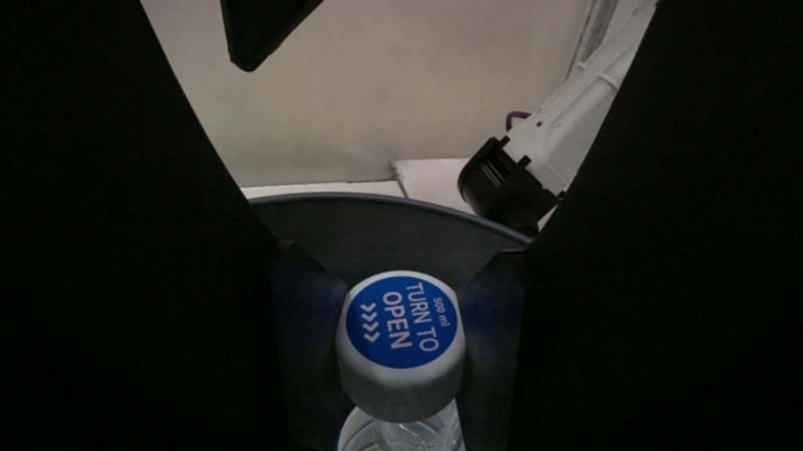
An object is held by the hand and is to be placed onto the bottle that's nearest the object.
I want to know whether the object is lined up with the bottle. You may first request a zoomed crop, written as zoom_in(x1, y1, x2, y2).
zoom_in(260, 221, 490, 451)
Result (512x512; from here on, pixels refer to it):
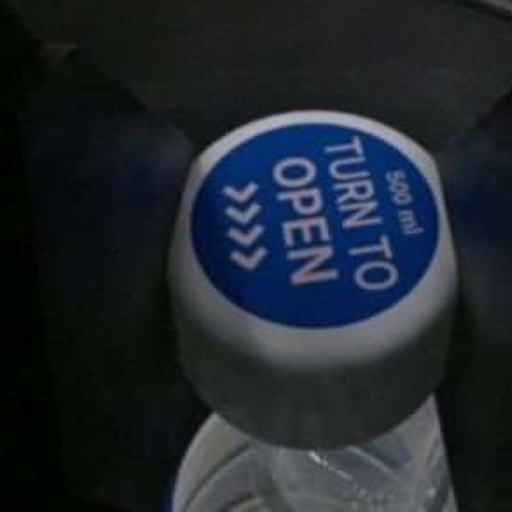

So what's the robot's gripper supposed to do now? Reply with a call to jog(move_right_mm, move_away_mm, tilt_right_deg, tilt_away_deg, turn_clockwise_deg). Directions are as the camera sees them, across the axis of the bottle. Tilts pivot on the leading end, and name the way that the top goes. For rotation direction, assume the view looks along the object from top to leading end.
jog(8.9, 9.6, 5, 2, 0)

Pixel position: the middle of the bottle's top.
(368, 391)

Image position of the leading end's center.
(315, 305)

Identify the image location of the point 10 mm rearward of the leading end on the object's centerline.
(314, 252)

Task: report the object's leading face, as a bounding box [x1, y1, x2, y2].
[174, 193, 456, 450]

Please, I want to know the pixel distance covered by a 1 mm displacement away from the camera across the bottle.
6.7

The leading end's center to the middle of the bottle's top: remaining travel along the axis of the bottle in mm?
34 mm

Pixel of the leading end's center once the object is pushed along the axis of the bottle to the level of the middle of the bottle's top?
(292, 440)

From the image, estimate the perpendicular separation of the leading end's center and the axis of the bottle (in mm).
13
